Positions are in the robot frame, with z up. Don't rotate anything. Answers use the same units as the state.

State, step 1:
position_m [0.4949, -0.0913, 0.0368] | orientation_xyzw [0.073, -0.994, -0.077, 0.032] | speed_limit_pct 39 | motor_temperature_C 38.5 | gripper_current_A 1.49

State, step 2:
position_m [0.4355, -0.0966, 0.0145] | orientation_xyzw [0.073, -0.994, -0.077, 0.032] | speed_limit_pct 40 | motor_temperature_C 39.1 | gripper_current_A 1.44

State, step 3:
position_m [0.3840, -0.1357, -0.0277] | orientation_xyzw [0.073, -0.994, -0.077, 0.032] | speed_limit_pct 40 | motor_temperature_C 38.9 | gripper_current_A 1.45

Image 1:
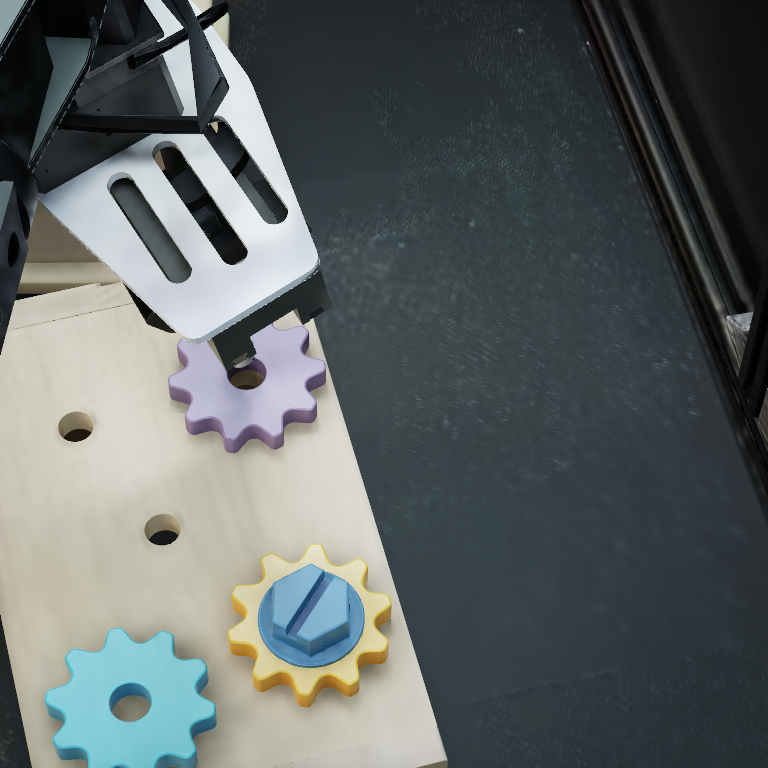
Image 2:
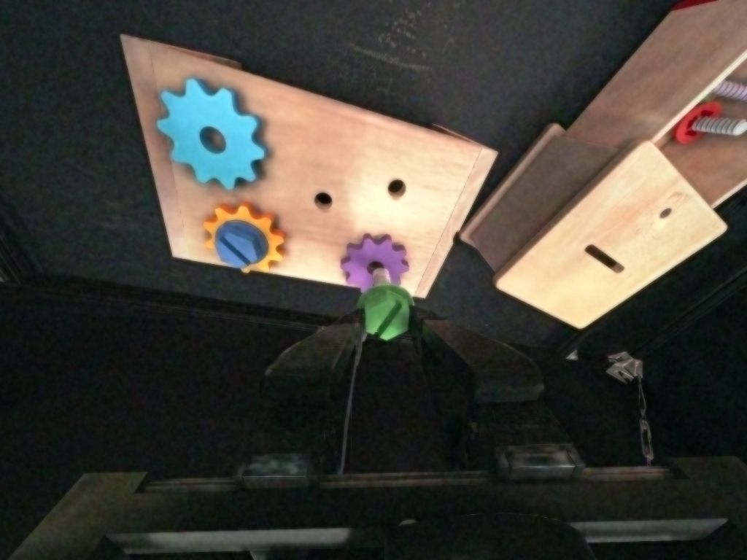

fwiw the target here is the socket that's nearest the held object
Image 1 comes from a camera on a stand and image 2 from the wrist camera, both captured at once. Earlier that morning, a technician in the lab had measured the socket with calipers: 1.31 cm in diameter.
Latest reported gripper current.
1.45 A

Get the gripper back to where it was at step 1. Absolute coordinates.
[0.4949, -0.0913, 0.0368]

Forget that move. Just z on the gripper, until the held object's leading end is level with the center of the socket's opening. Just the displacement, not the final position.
[0.0000, 0.0000, -0.0072]

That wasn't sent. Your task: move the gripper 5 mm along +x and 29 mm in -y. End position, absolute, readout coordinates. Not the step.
[0.3890, -0.1647, -0.0277]
